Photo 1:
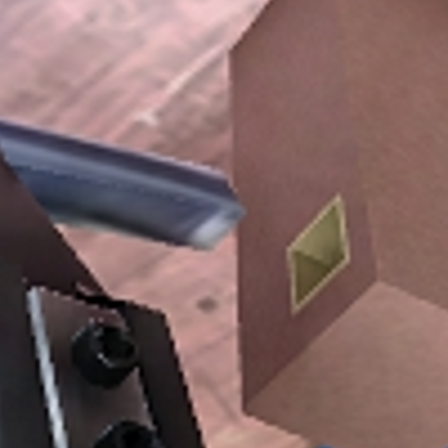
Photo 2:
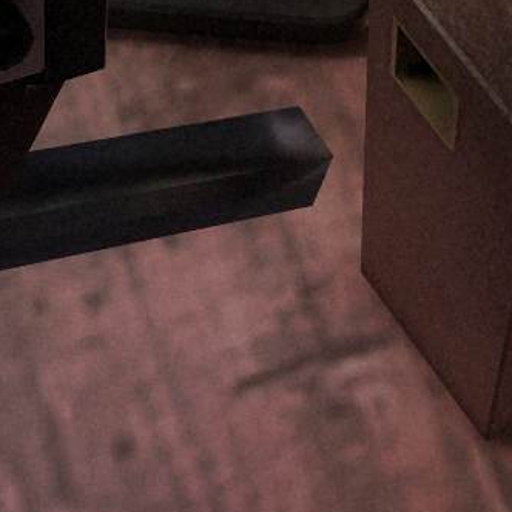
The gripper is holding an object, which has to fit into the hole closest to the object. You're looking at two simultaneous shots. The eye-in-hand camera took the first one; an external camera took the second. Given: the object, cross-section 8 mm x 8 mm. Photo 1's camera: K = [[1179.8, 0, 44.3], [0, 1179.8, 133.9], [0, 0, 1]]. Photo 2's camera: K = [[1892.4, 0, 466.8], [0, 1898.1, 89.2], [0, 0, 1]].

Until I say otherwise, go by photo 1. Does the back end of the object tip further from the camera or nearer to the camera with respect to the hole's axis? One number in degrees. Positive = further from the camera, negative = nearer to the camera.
-23

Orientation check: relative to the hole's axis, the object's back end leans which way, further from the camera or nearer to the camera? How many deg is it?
Nearer, 23°

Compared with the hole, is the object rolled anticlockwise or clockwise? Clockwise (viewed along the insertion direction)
Anticlockwise

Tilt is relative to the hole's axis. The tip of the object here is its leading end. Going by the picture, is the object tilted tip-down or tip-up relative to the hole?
tip-up

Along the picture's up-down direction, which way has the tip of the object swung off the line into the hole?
Upward
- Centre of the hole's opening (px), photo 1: (317, 253)
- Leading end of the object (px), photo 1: (216, 211)
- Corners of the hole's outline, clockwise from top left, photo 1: (337, 201), (344, 258), (296, 306), (291, 248)
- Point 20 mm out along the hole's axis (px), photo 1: (193, 199)
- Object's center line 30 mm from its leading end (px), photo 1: (42, 175)
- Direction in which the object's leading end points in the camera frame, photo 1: [0.79, 0.18, 0.58]
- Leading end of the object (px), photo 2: (306, 155)
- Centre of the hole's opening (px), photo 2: (423, 85)
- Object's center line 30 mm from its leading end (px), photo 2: (59, 202)
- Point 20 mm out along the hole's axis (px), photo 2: (276, 171)
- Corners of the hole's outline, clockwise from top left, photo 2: (397, 24), (454, 96), (449, 144), (394, 74)
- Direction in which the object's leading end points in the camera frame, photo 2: [0.79, -0.14, 0.60]
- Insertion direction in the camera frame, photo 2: [0.81, -0.48, 0.33]
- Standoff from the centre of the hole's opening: 1.6 cm
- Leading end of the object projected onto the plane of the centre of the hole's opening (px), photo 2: (425, 86)
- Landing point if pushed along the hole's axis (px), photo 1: (316, 254)
